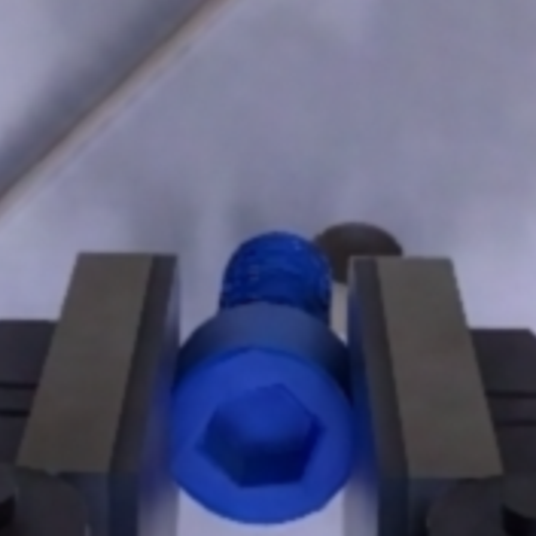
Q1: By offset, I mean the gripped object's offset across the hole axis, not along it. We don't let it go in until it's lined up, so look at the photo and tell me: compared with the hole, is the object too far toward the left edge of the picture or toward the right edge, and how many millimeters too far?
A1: Toward the left edge, 5.9 mm
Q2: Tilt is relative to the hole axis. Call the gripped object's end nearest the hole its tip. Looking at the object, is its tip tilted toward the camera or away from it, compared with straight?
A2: toward
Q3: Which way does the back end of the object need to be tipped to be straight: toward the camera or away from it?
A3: The back end needs to be tipped toward the camera.
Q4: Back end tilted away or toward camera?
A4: away
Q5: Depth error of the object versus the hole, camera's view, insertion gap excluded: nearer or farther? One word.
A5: nearer
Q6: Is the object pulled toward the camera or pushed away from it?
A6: pulled
